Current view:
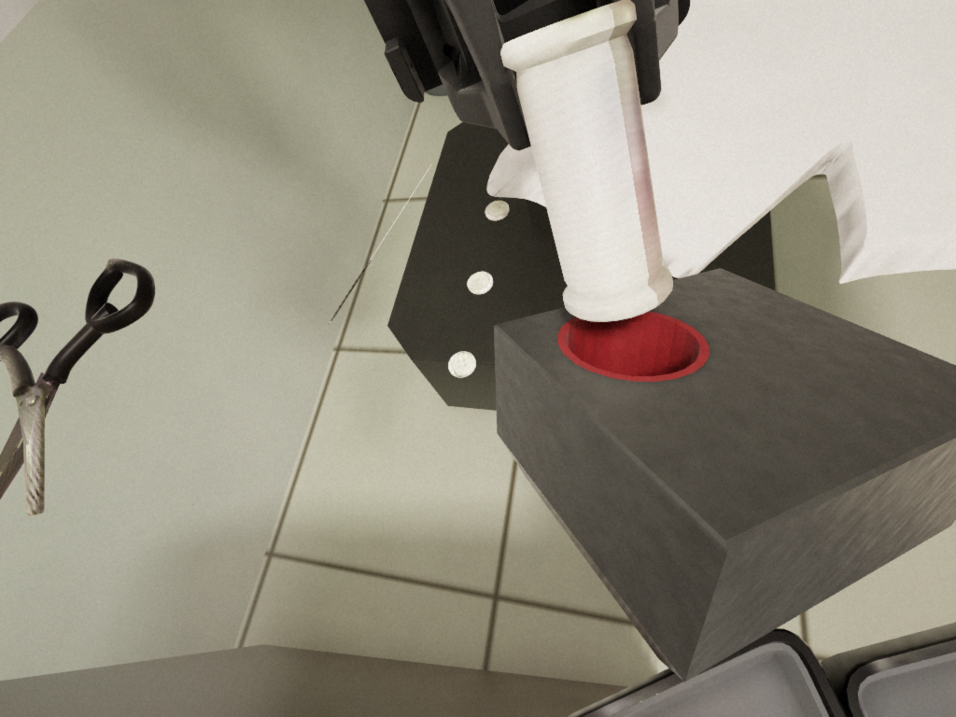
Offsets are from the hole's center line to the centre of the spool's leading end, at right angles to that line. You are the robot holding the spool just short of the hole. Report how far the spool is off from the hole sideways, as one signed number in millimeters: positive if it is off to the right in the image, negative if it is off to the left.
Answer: -3.7 mm

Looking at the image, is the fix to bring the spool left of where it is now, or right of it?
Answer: The fix is to bring it right.

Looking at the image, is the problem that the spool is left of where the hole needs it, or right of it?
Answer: It's left of it.

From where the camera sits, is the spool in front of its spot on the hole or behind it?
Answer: behind

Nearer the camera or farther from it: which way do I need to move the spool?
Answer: Nearer the camera.

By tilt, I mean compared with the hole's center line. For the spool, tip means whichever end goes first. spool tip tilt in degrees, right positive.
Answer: 15

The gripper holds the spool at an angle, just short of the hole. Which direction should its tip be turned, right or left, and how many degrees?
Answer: Left, 15 degrees
